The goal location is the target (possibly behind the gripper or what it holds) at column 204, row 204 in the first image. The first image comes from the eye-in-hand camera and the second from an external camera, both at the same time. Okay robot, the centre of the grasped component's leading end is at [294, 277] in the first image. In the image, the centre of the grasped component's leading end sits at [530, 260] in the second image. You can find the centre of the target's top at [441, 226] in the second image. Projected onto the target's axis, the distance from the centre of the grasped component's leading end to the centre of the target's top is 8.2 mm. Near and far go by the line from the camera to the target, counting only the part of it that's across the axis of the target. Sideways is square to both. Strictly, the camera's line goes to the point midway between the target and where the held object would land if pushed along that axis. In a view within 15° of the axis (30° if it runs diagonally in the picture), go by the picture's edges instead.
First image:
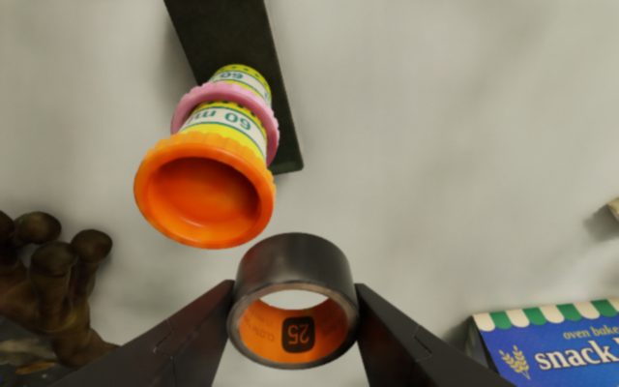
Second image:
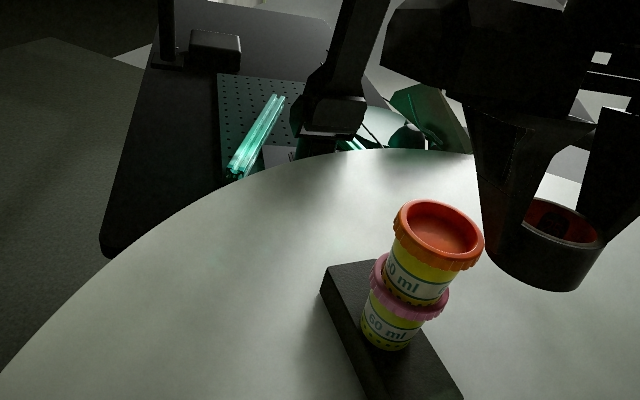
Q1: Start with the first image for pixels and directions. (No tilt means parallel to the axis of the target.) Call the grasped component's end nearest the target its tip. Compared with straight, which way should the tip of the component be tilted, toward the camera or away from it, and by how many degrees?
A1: Toward the camera, 8.9°
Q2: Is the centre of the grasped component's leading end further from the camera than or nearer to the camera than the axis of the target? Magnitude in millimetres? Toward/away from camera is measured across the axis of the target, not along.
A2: Further, 25.8 mm
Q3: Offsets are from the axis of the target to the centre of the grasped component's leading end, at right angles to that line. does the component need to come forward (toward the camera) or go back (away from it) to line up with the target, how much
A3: forward, 25.8 mm
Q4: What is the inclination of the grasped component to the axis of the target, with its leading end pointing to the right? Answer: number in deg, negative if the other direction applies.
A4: +2.2
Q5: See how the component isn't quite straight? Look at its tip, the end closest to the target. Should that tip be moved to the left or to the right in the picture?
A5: Left
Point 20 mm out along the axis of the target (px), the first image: [191, 245]
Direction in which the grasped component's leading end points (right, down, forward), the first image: [-0.02, -0.49, 0.87]
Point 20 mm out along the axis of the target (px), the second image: [456, 198]
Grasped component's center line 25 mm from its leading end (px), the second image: [552, 219]
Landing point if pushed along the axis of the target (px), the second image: [521, 271]
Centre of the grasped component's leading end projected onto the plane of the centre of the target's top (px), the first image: [294, 261]
